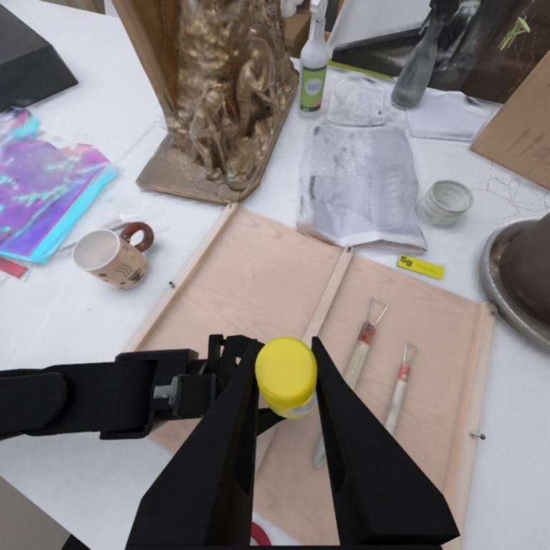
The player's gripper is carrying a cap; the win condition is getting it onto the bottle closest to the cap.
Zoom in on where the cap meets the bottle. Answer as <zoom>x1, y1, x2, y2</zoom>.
<zoom>240, 320, 360, 440</zoom>
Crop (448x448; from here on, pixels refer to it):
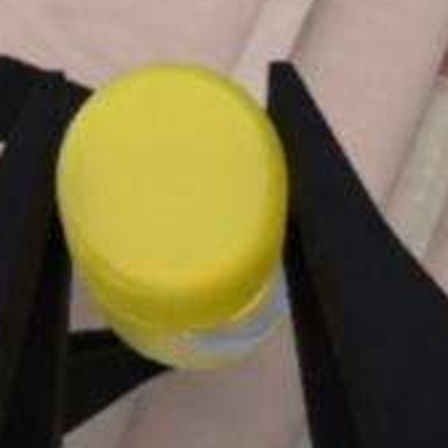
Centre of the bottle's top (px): (218, 261)
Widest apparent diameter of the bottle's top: 168 px
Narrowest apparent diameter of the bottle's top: 148 px
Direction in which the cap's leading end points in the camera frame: [0.07, 0.65, 0.76]
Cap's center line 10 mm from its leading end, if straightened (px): (175, 212)
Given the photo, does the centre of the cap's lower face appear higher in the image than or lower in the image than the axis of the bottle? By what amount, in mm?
8.5 mm higher
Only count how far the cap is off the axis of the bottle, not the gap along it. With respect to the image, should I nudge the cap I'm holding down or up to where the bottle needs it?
down
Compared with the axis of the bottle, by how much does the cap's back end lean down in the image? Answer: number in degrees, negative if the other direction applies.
-18
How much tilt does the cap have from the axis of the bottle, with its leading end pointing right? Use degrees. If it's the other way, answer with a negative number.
2
